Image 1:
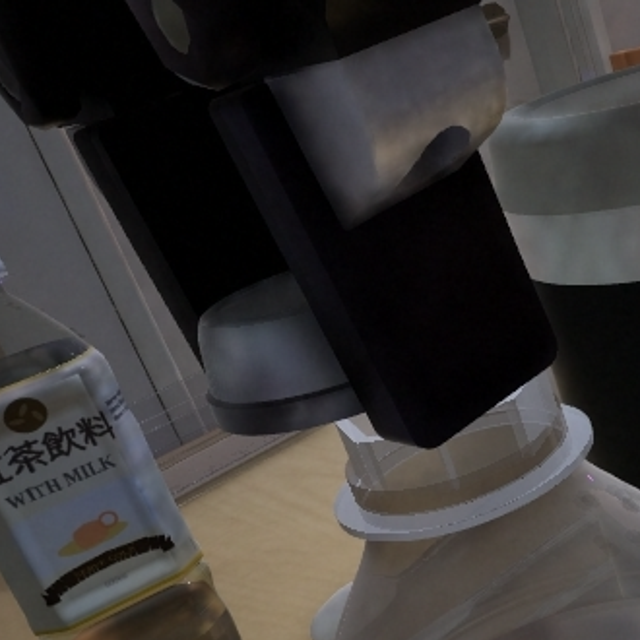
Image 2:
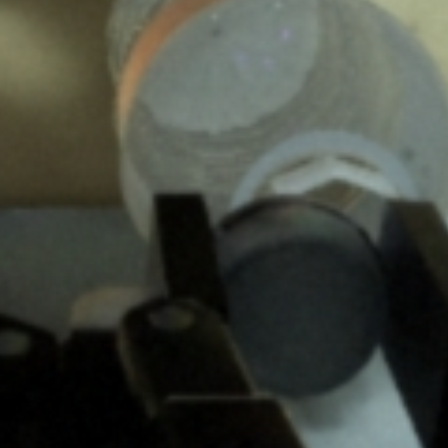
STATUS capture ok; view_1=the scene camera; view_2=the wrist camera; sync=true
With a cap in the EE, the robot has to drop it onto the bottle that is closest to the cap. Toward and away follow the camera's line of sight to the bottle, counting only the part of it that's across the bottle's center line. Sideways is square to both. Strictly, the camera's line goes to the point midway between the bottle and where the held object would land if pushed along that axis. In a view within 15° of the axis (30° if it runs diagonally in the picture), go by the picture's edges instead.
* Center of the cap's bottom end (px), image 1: [349, 377]
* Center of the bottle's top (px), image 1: [439, 392]
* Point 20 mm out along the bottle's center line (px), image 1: [378, 226]
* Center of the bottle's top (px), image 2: [336, 245]
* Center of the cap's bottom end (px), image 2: [285, 289]
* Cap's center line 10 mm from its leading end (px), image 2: [296, 315]
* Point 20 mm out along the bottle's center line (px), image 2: [366, 296]
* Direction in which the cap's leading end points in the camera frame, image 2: [-0.01, -0.26, 0.97]
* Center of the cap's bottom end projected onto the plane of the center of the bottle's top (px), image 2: [281, 279]
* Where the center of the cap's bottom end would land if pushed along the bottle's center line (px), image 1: [361, 407]

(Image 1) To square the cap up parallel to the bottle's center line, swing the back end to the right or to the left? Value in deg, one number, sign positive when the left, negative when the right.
1

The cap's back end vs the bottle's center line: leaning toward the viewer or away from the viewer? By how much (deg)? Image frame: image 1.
0°

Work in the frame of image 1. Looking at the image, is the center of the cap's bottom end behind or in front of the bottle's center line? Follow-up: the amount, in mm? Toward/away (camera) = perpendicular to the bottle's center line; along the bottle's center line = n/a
Behind, 4.3 mm

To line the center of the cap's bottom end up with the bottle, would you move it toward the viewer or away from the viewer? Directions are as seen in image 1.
Toward
